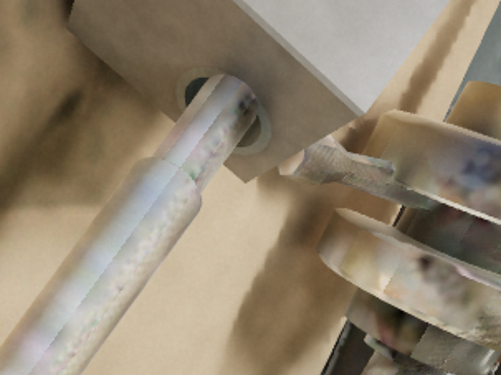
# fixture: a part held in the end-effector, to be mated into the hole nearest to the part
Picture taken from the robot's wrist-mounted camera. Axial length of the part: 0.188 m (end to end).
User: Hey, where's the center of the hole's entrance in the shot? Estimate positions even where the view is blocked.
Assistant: x=221, y=114

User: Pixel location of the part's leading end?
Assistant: x=230, y=100

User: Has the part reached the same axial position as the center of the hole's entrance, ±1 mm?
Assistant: Yes

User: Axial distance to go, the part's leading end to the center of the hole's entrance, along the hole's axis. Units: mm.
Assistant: 1 mm

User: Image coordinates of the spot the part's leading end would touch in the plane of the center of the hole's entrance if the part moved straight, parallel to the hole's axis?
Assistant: x=233, y=96

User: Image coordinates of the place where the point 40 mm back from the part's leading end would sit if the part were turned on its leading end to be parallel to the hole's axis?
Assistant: x=69, y=315

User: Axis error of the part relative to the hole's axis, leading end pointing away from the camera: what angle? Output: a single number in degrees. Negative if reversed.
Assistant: +1

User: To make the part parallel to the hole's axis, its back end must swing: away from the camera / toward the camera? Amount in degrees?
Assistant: Away, 1°

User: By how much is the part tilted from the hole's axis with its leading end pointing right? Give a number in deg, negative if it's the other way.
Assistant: -1

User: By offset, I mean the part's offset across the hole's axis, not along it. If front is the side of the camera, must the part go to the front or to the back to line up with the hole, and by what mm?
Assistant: To the back, 7 mm.

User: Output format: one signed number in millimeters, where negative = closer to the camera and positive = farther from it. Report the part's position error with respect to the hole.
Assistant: -7
